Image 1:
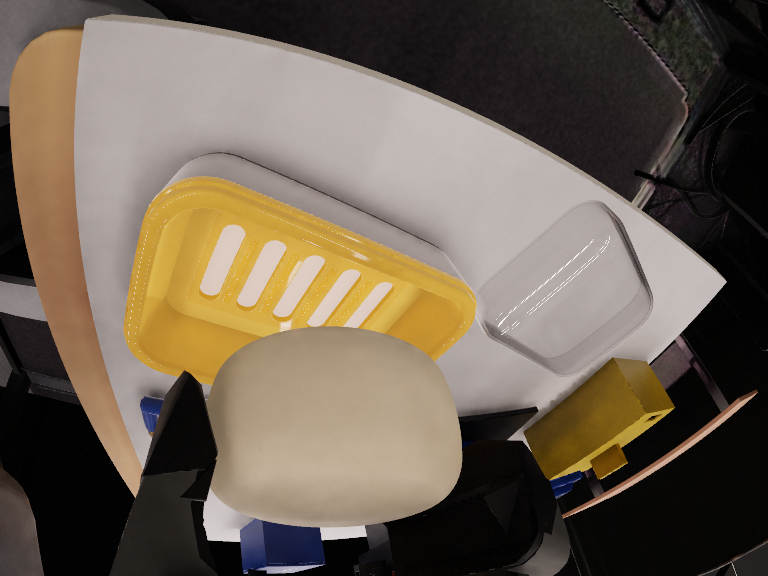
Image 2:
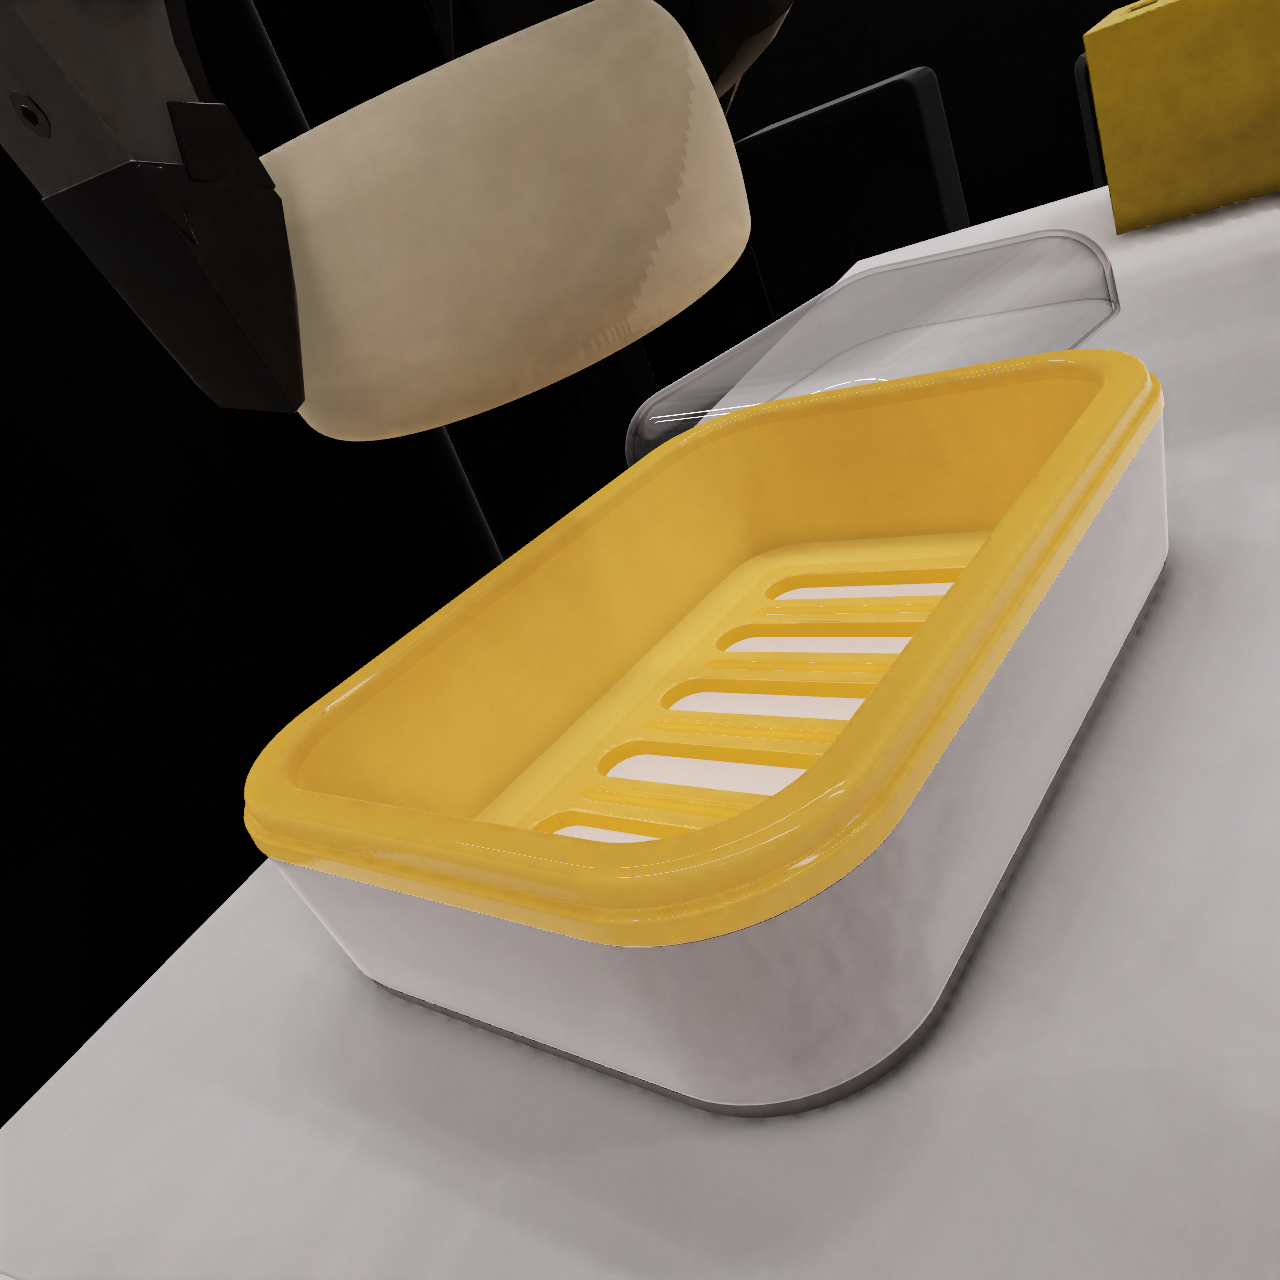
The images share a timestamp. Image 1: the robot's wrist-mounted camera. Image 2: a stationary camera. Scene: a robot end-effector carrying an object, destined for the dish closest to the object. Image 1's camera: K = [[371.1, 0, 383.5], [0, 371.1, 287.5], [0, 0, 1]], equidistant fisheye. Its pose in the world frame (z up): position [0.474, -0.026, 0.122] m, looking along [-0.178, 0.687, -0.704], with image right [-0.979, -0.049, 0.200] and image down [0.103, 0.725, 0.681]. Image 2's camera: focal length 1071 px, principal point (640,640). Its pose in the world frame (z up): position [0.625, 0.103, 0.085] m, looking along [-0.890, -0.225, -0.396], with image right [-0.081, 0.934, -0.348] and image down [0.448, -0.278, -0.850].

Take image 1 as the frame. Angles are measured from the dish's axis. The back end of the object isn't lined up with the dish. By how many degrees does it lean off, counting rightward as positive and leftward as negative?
-6°
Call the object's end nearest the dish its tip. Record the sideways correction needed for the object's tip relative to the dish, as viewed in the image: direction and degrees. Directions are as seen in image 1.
Left, 6°
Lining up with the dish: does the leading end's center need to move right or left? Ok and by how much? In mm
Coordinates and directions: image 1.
Left, 8.1 mm
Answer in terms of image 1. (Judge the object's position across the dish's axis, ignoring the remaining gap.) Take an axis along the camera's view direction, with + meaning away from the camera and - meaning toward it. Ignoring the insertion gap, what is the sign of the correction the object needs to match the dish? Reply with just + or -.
+
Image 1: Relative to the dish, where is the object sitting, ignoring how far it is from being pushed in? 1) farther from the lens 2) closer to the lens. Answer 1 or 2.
2
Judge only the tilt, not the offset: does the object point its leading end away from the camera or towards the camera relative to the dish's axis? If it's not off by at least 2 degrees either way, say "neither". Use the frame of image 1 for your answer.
neither
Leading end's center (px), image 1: (330,396)
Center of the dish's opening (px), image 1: (299,339)
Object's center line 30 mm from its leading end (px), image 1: (333,496)
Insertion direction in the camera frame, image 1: [-0.20, -0.68, 0.70]
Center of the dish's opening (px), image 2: (716,544)
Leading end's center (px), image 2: (532,333)
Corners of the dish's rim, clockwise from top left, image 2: (232,776), (707,417), (1134,343), (738,863)
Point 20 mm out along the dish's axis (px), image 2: (668,412)
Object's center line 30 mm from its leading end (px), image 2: (432,110)
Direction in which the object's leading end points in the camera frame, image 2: [0.37, 0.80, 0.48]
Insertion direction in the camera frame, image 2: [0.35, 0.85, 0.40]
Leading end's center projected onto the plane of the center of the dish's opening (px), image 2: (621,553)
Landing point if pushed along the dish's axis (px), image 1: (319,309)
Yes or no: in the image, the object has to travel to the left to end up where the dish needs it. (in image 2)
No
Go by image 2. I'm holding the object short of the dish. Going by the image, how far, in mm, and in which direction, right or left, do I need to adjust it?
13.4 mm, right
